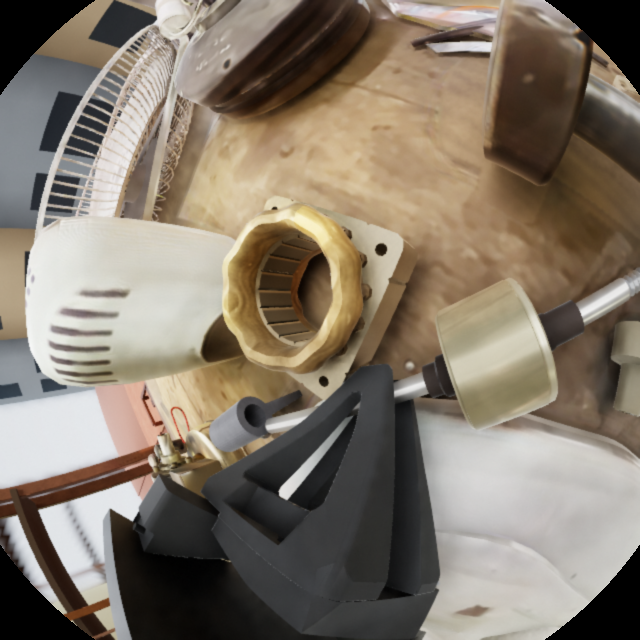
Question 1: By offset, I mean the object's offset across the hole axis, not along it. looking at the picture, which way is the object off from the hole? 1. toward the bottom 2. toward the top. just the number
1
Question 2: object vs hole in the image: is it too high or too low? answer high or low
low
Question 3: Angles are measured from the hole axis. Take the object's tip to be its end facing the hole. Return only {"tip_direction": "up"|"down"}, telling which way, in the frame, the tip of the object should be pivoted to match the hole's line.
{"tip_direction": "down"}
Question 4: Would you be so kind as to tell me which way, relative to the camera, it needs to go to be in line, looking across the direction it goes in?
Toward the camera
